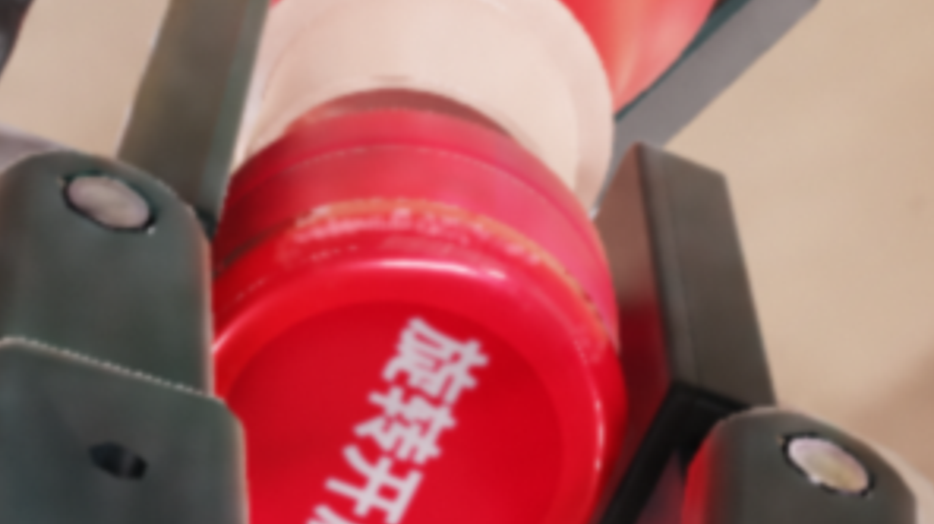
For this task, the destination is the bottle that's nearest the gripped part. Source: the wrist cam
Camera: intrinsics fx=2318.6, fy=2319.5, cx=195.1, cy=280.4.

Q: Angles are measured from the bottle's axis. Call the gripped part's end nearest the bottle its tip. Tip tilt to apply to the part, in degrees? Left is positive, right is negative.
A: -5°
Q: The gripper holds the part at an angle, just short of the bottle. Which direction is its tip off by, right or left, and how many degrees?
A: Left, 5 degrees
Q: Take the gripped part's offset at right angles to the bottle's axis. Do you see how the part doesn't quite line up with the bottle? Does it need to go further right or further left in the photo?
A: It needs to go further left.
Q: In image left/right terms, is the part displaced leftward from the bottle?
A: No
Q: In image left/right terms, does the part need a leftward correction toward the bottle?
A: Yes
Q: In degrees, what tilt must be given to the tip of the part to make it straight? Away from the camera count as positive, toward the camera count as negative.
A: -2°
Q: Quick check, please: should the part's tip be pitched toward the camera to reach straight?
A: Yes
